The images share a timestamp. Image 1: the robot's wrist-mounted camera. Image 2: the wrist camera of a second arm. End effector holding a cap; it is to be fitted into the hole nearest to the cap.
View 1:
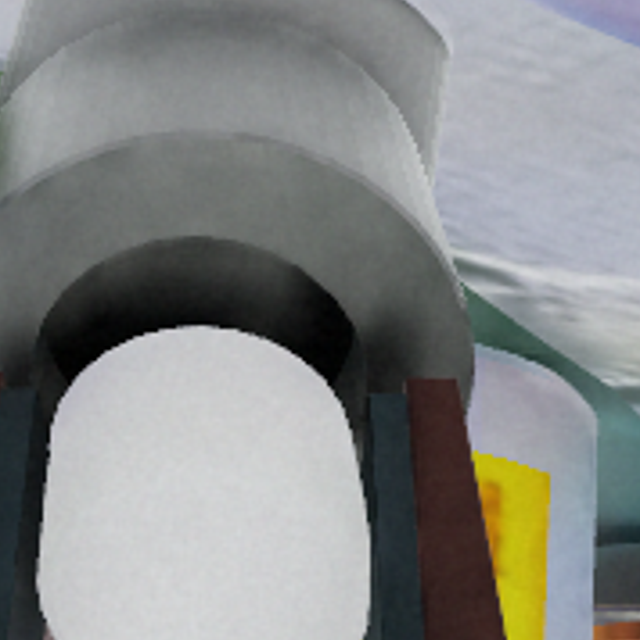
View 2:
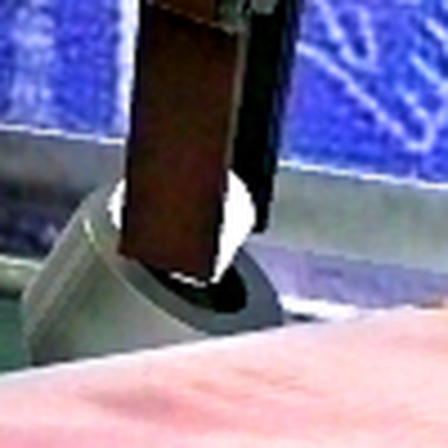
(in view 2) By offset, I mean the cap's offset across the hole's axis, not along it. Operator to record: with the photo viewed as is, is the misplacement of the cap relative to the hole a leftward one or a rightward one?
Leftward
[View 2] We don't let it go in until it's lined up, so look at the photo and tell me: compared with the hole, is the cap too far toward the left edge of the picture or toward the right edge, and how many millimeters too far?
Toward the left edge, 7 mm
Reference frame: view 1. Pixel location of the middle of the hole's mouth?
(198, 383)
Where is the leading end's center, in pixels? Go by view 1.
(201, 457)
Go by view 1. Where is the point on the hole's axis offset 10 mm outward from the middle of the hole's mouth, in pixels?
(198, 449)
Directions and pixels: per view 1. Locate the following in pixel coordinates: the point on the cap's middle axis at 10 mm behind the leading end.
(198, 526)
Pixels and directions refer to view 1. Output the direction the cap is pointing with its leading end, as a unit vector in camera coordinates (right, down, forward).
[0.02, -0.41, 0.91]
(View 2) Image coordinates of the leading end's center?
(166, 237)
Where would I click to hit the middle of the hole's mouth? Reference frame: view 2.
(187, 264)
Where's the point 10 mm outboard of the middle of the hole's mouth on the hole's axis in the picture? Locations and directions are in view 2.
(208, 233)
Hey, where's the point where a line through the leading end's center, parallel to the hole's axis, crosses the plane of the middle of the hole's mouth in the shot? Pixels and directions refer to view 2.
(162, 244)
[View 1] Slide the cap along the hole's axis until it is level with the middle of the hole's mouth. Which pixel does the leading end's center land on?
(201, 444)
